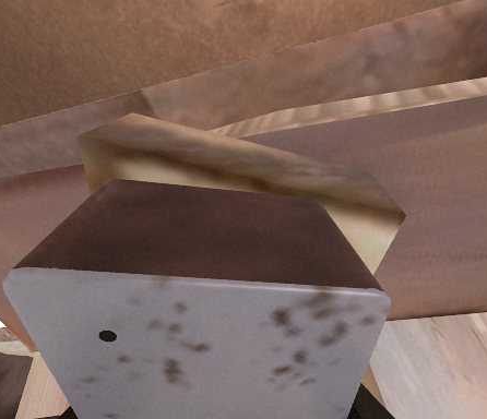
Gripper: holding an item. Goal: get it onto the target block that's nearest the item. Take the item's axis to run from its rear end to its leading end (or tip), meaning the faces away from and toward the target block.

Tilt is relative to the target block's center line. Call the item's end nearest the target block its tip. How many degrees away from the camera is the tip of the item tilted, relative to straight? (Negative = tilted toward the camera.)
4°

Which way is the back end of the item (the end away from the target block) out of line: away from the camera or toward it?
Toward it

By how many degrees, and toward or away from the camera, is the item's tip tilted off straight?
4 degrees, away from the camera.

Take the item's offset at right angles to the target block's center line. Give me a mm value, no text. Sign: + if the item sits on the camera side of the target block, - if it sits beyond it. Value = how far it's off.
4.4

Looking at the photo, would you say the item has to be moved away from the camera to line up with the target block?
Yes

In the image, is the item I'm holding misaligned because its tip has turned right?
No

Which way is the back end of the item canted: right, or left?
It's canted right.

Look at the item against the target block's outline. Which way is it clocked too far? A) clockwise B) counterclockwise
B
